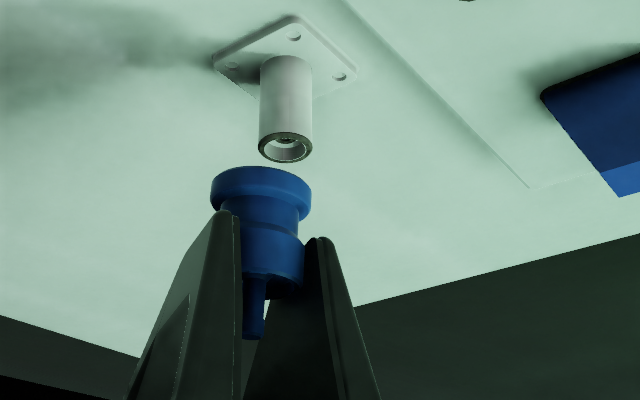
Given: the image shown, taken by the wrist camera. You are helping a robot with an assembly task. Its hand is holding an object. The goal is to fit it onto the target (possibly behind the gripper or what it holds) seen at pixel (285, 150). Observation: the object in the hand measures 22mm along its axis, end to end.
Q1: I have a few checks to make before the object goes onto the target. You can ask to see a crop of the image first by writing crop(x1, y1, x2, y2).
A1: crop(40, 20, 420, 400)
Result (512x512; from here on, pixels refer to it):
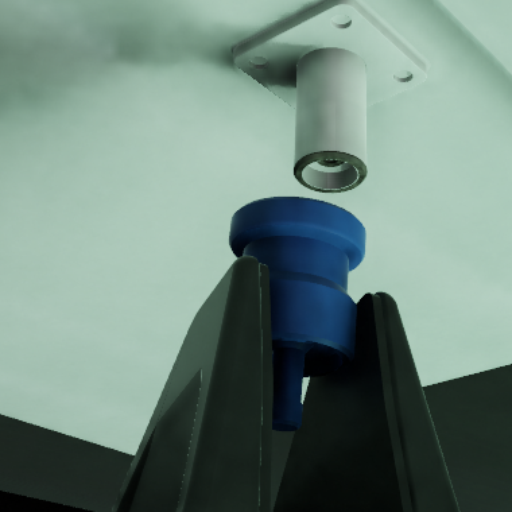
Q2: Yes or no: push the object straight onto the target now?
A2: No. Tilt the object's rear end 3° to the right and 4° toward the viewer, pivoting on its leading end. Shift the object 3.3 mm to the right and 2.7 mm away from the viewer. Then slide it straight on.
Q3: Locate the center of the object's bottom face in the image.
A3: (299, 224)
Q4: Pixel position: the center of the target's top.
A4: (330, 175)
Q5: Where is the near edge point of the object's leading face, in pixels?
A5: (298, 193)
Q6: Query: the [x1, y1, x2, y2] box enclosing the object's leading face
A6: [231, 193, 366, 252]
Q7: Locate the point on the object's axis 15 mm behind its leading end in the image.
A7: (288, 358)
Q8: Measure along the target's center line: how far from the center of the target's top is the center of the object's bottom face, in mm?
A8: 8.1 mm
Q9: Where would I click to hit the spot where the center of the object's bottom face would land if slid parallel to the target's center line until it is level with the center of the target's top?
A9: (300, 161)
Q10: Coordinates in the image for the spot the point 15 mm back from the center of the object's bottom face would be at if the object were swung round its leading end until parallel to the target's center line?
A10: (295, 354)
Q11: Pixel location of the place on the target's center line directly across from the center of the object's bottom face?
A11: (329, 237)
